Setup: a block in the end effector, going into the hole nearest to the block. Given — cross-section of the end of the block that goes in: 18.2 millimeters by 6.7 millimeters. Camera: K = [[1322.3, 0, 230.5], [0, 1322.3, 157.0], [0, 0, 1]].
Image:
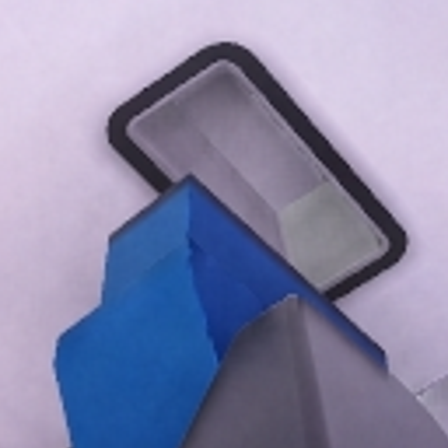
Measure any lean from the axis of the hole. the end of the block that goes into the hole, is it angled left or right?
right

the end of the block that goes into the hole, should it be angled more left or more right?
left

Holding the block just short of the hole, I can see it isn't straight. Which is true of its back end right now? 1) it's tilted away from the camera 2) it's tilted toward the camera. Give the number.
2

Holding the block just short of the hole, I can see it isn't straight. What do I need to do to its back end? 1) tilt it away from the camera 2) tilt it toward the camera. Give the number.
1

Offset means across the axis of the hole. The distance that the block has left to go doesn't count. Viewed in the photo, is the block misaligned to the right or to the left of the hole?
Left

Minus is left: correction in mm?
2.3 mm

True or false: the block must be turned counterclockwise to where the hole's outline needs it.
False
